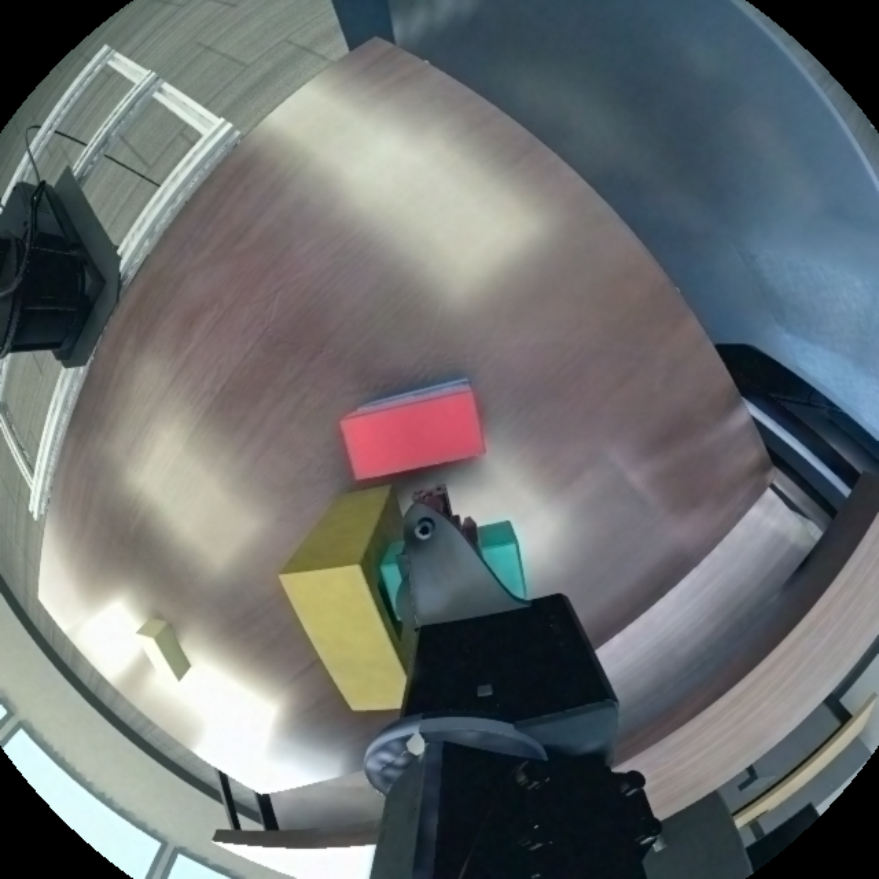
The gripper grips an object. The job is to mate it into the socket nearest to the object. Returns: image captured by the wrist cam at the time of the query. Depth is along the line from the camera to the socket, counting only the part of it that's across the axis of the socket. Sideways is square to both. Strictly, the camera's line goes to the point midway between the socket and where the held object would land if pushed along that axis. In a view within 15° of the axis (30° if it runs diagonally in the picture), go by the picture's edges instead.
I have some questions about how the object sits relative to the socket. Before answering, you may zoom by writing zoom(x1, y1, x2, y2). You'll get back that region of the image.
zoom(310, 470, 530, 690)
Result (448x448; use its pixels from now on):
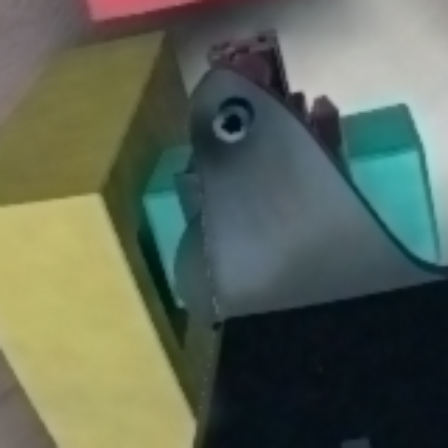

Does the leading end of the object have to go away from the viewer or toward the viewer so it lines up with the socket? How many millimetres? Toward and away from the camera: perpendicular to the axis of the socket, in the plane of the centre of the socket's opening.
Unclear from this view: somewhere between 7 mm toward and 4 mm away. A closer look or another angle would help.

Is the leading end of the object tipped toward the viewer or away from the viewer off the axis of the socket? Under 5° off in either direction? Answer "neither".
neither

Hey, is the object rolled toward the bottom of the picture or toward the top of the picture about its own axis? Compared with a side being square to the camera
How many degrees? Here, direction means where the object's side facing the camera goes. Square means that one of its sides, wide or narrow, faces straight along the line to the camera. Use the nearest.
down, 25.7°
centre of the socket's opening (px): [169, 257]
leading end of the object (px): [168, 226]
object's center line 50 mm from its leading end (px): [382, 188]
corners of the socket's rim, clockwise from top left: [158, 163], [196, 272], [182, 354], [135, 237]
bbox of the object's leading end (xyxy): [139, 147, 192, 309]
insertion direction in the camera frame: [-0.97, 0.23, 0.07]
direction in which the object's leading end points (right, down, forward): [-0.97, 0.21, 0.08]
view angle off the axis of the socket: 74.3°
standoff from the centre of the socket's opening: 1 mm
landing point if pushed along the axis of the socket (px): [164, 226]
